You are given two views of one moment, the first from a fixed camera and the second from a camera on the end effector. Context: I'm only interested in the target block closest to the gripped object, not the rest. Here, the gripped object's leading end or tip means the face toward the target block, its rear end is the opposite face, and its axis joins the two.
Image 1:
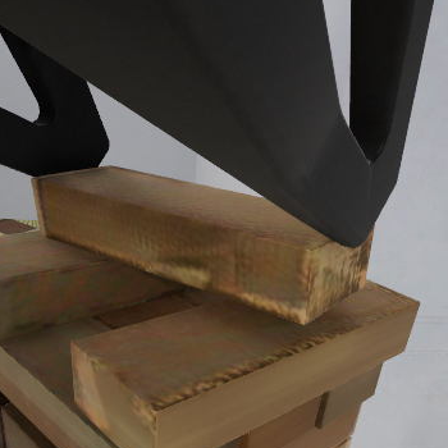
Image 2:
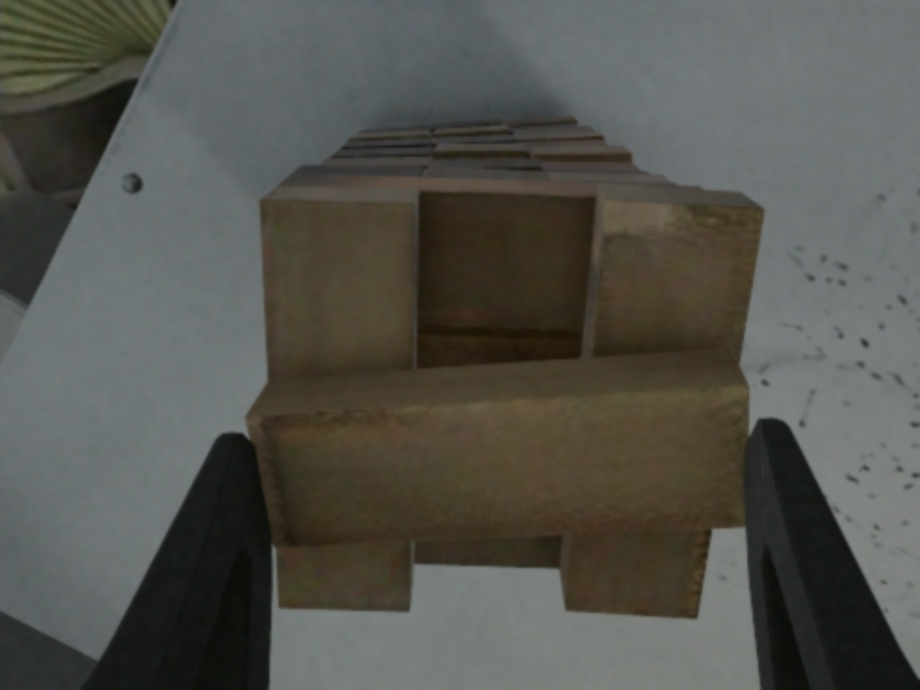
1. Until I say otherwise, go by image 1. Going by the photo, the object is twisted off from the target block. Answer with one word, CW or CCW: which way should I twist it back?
CW

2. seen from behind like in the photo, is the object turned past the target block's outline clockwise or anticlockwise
anticlockwise

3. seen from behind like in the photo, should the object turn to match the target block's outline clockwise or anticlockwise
clockwise

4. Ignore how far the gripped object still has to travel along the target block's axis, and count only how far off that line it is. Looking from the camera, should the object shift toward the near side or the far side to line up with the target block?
Near side

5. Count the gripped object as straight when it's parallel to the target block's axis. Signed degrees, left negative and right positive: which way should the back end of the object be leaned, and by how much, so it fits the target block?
+5°

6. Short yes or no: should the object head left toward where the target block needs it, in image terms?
Yes

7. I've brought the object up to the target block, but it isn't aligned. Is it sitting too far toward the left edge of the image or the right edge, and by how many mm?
The right edge, 1.2 mm

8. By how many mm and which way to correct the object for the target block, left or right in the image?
1.2 mm left
